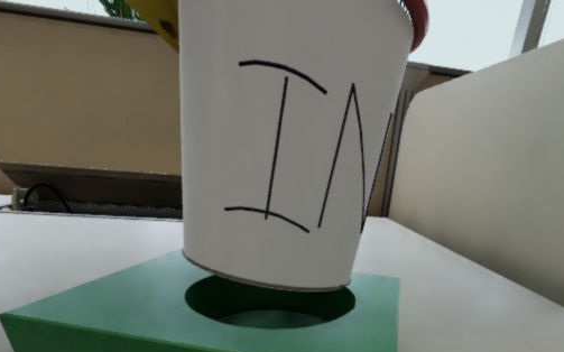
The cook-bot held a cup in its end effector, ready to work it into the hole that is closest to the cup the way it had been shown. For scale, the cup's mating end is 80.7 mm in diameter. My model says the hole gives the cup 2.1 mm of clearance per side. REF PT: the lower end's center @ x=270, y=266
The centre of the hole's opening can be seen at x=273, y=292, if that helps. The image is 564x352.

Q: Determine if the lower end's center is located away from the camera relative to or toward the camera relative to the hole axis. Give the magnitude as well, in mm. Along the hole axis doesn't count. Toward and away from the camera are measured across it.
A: 0 mm

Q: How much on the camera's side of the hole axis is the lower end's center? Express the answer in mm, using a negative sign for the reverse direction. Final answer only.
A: 0

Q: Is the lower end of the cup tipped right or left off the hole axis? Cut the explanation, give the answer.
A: Left

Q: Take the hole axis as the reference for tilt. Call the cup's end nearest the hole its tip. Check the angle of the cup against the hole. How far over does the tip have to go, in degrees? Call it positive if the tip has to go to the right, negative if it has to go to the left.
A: +8°

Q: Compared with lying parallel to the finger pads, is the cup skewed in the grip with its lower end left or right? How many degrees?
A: Left, 2 degrees

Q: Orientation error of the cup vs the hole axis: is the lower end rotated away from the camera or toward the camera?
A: Toward

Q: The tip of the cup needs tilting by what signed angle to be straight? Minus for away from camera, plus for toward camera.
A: -2°

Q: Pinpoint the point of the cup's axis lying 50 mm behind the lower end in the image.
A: x=285, y=148

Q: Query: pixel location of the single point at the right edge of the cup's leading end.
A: x=348, y=279

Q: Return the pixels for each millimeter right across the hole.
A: 2.0

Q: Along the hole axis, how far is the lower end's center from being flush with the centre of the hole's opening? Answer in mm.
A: 14 mm

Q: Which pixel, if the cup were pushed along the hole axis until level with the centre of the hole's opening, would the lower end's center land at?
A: x=270, y=292
